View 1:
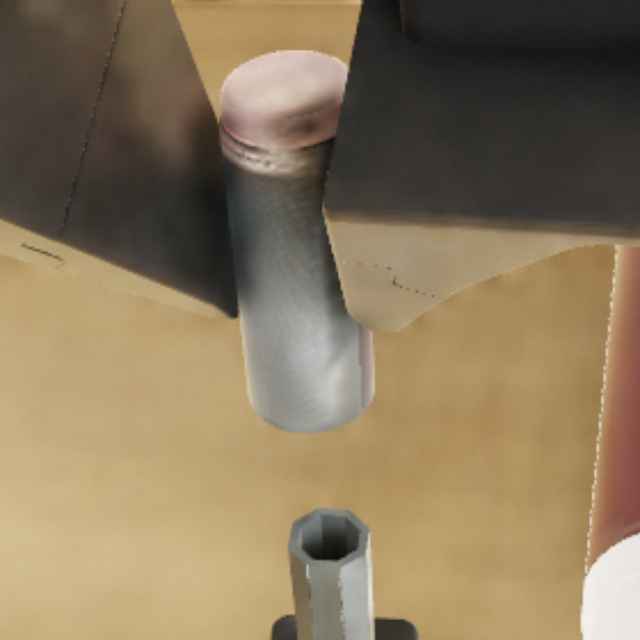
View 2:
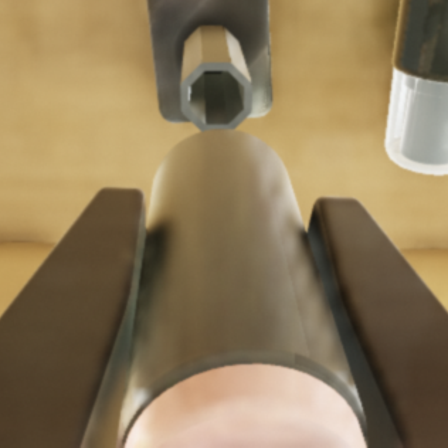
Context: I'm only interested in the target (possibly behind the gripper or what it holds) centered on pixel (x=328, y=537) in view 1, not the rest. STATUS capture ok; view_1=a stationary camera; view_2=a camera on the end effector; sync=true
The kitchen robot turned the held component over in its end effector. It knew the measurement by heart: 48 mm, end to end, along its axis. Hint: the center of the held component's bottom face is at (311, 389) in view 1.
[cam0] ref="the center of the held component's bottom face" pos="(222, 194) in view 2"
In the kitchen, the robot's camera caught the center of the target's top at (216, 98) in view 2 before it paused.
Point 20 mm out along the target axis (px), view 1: (321, 446)
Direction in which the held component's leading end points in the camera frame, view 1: [0.14, 0.71, 0.69]
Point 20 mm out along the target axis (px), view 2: (220, 134)
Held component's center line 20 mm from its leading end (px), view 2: (229, 276)
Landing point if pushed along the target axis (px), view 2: (215, 116)
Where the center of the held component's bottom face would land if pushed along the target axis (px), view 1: (323, 553)
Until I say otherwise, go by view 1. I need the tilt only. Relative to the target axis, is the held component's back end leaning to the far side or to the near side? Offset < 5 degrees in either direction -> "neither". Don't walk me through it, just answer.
neither
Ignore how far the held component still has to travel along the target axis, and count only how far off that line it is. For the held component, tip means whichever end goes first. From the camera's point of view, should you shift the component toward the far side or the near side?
The far side
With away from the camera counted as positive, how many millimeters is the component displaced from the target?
-3.1 mm
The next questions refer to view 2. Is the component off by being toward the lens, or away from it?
Away from the lens, 3.2 mm.
